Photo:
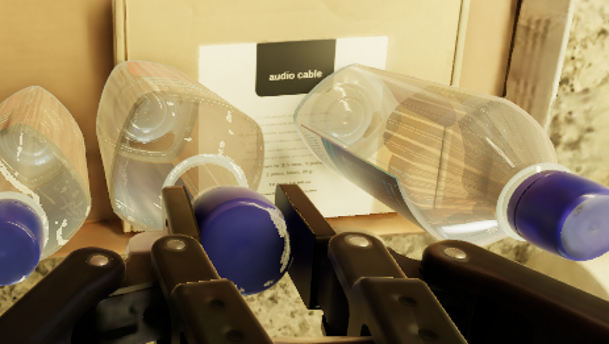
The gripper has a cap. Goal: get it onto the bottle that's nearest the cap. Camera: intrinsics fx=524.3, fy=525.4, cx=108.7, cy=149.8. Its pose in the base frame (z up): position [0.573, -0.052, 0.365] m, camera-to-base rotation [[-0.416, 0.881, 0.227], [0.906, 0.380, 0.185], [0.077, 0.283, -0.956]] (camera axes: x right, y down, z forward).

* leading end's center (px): (228, 230)
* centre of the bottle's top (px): (218, 217)
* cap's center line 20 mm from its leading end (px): (243, 247)
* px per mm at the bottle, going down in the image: 2.7
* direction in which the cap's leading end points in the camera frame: [0.01, -0.09, 1.00]
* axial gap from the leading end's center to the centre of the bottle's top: 10.9 mm
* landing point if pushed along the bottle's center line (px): (218, 216)
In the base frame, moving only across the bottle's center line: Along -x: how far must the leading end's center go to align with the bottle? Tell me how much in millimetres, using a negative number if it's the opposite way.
-0.2
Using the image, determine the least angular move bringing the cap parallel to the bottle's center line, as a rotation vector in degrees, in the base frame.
[-9, 8, 0]
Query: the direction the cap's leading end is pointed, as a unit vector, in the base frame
[0.14, 0.16, -0.98]
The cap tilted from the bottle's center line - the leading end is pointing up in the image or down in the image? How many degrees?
down, 11.5 degrees
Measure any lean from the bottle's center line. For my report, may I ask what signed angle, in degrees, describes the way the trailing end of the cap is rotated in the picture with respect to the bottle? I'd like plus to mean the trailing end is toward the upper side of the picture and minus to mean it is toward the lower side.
+11.5°
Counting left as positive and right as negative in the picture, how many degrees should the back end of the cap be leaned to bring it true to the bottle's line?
-5.0°
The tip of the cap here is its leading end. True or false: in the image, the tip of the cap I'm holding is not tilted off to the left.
True
